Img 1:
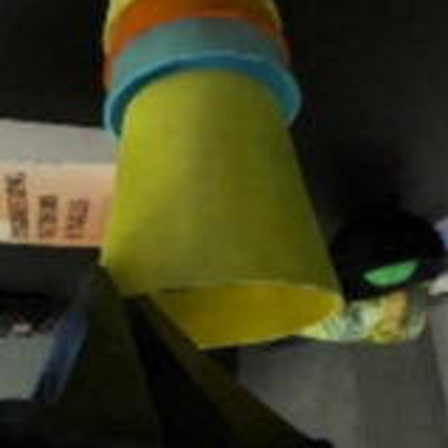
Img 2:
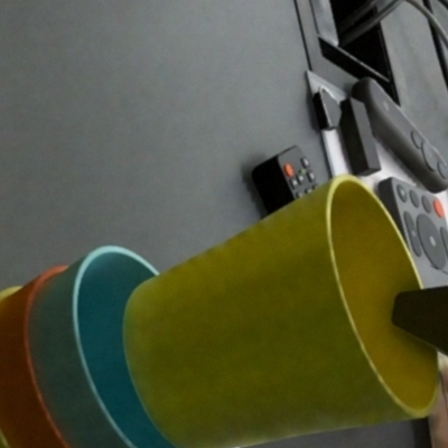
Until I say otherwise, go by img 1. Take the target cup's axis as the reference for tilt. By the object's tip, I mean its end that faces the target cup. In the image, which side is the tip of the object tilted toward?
Right

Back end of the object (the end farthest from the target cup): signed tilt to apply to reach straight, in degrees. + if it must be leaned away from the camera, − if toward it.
3°

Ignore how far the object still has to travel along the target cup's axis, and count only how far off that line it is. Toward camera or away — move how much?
7.1 mm away from the camera.
